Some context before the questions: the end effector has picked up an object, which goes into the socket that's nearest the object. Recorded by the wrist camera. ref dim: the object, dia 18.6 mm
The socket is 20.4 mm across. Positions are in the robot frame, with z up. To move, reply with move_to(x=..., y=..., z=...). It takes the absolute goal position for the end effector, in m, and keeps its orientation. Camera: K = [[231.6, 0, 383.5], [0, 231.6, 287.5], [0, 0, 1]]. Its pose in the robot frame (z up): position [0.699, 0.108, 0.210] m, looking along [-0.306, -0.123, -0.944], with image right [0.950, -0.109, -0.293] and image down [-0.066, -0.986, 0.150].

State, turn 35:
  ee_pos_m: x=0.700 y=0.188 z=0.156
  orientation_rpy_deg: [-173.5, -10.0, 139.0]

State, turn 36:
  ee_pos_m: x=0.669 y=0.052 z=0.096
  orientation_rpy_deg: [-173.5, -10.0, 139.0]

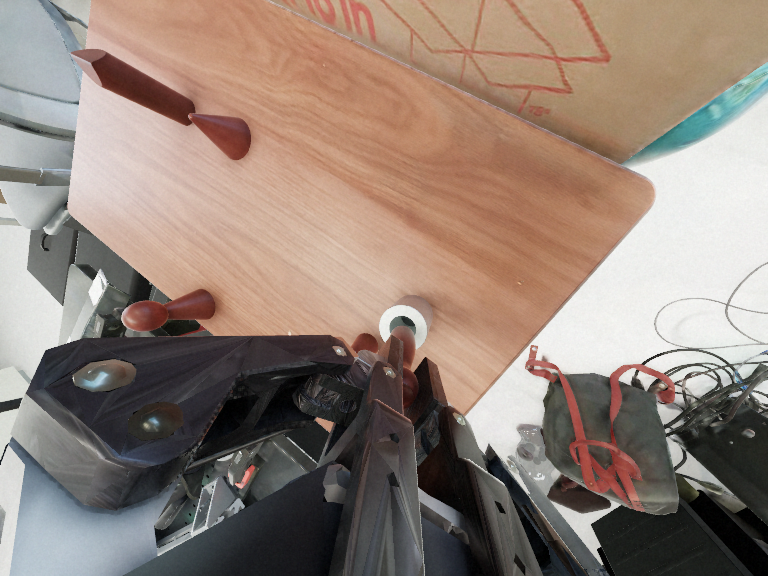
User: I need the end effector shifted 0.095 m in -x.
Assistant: move_to(x=0.574, y=0.052, z=0.096)

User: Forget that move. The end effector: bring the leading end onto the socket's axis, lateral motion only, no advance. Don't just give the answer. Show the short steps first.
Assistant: Now at x=0.669 y=0.052 z=0.096
Move by x=0.000 y=0.005 z=0.000
x: 0.669 + 0.000 = 0.669
y: 0.052 + 0.005 = 0.057
z: 0.096 + 0.000 = 0.096
Final answer: move_to(x=0.669, y=0.057, z=0.096)
